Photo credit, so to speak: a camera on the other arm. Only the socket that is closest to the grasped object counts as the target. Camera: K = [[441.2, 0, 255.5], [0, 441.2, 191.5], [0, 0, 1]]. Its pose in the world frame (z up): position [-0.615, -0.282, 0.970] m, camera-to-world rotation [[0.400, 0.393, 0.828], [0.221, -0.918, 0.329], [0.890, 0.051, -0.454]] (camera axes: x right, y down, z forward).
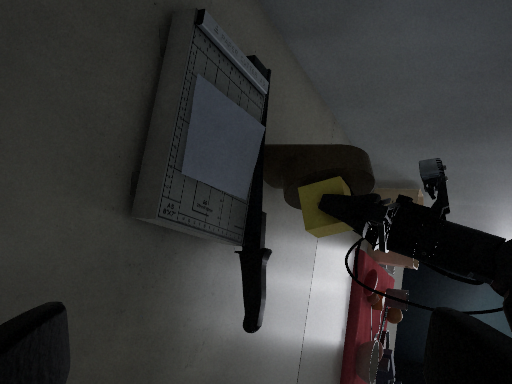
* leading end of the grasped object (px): (324, 187)
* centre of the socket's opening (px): (329, 191)
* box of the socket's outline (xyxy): [303, 177, 354, 204]
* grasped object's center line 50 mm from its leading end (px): (331, 222)
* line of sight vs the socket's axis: 63.8°
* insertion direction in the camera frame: [-0.09, -0.88, 0.46]
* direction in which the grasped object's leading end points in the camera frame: [-0.15, -0.93, 0.33]
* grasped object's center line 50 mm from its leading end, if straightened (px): (330, 220)
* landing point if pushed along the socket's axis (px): (323, 184)

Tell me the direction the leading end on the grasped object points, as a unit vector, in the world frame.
[-0.15, 0.93, -0.33]

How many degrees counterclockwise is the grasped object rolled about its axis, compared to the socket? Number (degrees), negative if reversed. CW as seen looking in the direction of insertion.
+0.3

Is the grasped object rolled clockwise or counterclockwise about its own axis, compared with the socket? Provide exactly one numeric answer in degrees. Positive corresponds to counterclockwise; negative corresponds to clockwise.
+0.3

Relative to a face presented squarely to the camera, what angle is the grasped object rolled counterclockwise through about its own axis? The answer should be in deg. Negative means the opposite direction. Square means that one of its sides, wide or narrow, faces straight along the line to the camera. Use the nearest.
+10.7

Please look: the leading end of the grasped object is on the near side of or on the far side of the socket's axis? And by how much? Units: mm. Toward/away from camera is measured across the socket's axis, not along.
Hard to tell from this view: somewhere between 34 mm to the near side and 20 mm to the near side. A closer look or another angle would help.

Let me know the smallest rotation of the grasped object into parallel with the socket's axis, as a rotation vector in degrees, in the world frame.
[0, -3, -8]

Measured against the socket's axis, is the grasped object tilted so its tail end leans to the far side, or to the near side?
far side

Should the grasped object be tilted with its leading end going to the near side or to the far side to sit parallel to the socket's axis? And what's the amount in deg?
far side, 8.7°
